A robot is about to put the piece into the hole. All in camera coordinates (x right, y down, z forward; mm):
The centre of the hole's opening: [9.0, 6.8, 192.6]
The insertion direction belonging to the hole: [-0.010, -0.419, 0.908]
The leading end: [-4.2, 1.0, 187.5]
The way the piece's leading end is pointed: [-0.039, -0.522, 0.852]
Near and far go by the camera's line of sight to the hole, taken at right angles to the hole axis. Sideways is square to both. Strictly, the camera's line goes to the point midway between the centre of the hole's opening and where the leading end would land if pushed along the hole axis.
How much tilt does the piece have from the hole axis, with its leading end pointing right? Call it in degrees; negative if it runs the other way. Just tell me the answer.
-1
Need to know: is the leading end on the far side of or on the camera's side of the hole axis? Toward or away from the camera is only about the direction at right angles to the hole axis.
Camera's side
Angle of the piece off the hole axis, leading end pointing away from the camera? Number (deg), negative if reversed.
-7
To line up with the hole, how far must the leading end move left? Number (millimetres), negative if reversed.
-12.8
